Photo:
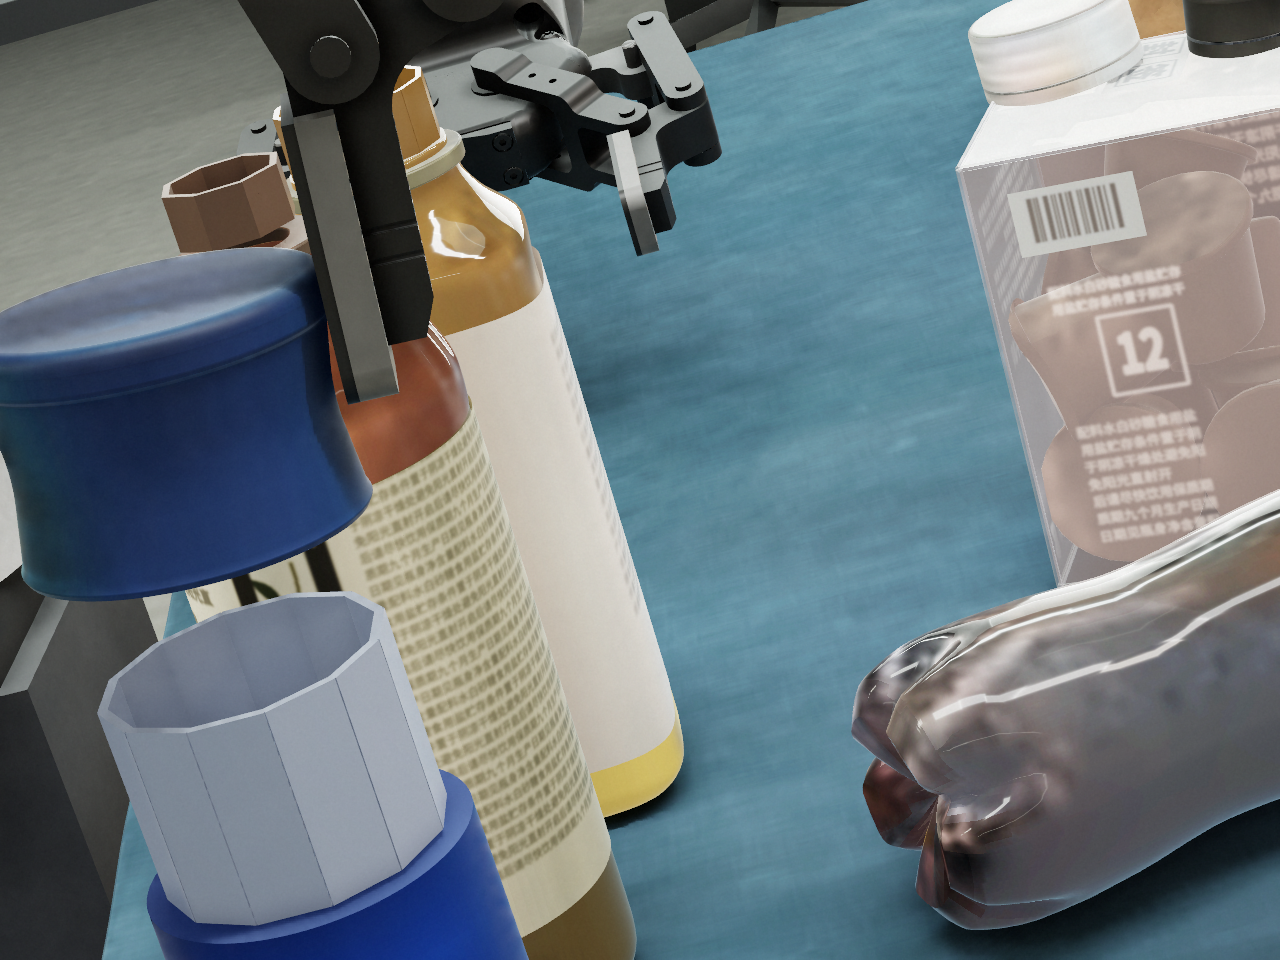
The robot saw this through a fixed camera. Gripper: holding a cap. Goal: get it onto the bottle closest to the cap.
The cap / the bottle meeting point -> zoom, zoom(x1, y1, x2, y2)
zoom(0, 180, 720, 900)
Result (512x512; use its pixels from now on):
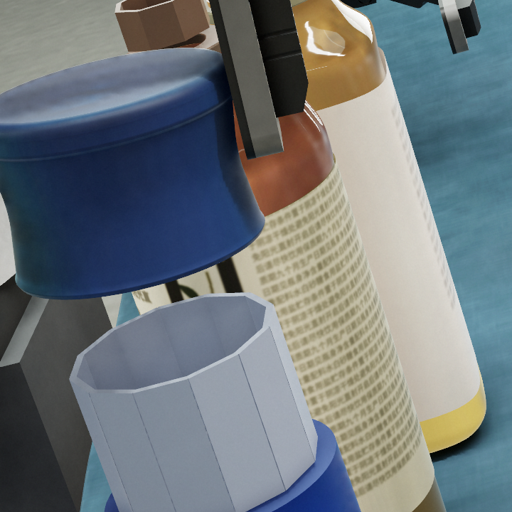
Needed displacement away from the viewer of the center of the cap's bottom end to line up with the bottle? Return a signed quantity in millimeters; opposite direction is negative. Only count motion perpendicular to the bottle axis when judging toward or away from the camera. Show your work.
Leading end at (141, 251), bottle at (172, 341)
Gap along the axis ≈ 17.3 mm
Pushed straight on, it lands at (171, 334)
Its miss has a component of 6.6 px away from the viewer
Scale that way ≈ 1.93 px/mm
Offset = 6.6 / 1.93 = 3.4 mm
So: -3.4
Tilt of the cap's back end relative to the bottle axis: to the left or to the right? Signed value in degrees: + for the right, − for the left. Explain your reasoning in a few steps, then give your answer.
Leading end at (141, 251)
30 mm back along its center line: (101, 96)
If it were straight, that would be at (88, 102)
The difference has a component of 14.2 px to the right
At about 5.62 px/mm, that's 14.2 / 5.62 = 2.5 mm
Its back end leans asin(2.5 / 30) = 5° that way, so its leading end points to the left
So: 5
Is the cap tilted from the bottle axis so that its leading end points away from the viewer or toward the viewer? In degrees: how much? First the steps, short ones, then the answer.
Leading end at (141, 251)
30 mm back along its center line: (101, 96)
If it were straight, that would be at (88, 102)
The difference has a component of 1.9 px away from the viewer
At about 1.42 px/mm, that's 1.9 / 1.42 = 1.3 mm
Its back end leans asin(1.3 / 30) = 2° that way, so its leading end points toward the viewer
So: 2 degrees toward
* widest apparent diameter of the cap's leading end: 257 px
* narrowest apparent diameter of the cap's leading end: 71 px
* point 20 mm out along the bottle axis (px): (137, 244)
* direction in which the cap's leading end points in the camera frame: [0.20, 0.94, 0.29]
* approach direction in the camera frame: [0.27, 0.90, 0.35]
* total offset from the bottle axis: 3.4 mm
